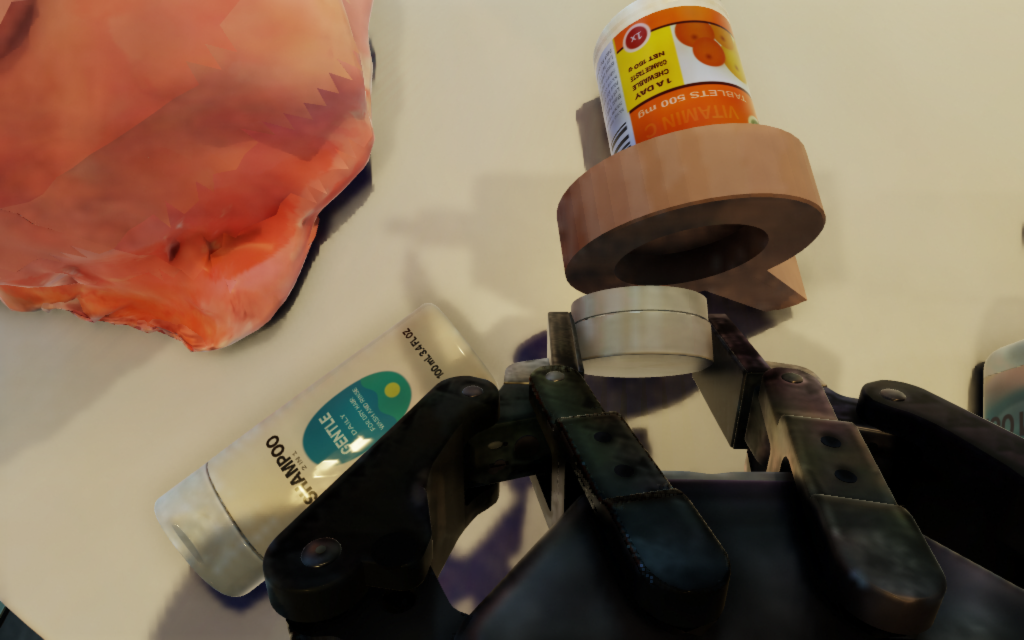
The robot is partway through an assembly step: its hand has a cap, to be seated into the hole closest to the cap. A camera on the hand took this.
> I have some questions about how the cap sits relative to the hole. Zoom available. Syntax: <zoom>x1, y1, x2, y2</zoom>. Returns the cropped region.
<zoom>290, 0, 790, 500</zoom>
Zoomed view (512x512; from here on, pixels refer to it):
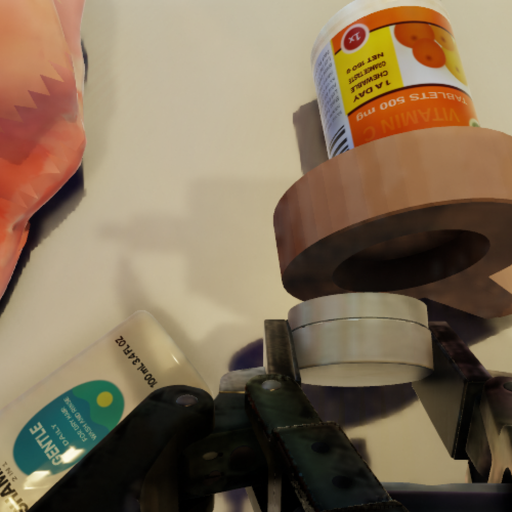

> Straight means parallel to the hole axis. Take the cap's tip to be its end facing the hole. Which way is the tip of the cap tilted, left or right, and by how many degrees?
Right, 8 degrees

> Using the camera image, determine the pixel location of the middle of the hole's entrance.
(408, 264)

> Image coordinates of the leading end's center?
(355, 313)

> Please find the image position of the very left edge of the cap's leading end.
(289, 317)

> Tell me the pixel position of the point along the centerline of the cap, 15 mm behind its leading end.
(357, 365)

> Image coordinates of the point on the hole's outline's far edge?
(410, 288)

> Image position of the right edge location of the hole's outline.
(489, 247)

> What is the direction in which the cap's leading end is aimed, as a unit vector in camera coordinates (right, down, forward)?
[0.01, -0.97, 0.25]

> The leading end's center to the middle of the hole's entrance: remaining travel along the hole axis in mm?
11.6 mm

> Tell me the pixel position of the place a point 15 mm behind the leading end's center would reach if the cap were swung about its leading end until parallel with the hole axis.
(365, 365)
